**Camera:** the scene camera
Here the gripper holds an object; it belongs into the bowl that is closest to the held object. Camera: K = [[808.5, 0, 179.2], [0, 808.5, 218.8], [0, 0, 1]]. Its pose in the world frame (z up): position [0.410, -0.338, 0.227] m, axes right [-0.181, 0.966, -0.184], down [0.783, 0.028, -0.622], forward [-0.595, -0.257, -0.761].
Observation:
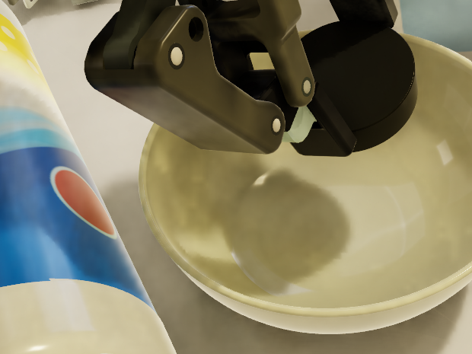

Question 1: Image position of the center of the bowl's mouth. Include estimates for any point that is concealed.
(325, 150)
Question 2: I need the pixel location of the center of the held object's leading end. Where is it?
(349, 96)
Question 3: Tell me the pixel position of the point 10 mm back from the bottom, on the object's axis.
(345, 80)
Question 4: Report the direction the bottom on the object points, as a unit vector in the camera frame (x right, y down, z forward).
[0.32, 0.43, 0.84]
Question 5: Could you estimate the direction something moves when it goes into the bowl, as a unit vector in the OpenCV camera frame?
[0.18, 0.62, 0.76]
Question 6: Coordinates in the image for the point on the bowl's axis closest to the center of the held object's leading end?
(324, 133)
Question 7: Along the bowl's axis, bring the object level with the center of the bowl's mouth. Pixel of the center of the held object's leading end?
(349, 113)
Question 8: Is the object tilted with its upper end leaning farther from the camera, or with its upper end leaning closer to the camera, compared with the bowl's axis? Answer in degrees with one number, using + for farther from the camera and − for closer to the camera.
-12
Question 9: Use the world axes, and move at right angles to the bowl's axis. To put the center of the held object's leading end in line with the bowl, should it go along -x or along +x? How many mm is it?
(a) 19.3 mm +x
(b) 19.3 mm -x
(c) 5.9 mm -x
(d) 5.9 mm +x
a
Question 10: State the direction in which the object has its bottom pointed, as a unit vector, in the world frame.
[-0.22, 0.10, -0.97]
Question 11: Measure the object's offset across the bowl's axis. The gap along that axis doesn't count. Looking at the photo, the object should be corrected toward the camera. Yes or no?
Yes
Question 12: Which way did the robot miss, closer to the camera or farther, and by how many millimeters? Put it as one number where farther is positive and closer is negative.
+18.5 mm
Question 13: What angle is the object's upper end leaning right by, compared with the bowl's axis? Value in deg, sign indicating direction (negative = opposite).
-7
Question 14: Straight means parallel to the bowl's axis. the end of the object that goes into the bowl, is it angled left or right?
right
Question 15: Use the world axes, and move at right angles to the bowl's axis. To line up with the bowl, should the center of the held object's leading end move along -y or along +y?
-y
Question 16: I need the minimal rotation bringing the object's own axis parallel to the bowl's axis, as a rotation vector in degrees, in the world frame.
[-6, -13, 0]
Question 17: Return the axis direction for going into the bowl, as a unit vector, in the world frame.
[0.00, 0.00, -1.00]
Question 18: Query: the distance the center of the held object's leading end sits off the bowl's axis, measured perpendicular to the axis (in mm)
20.9
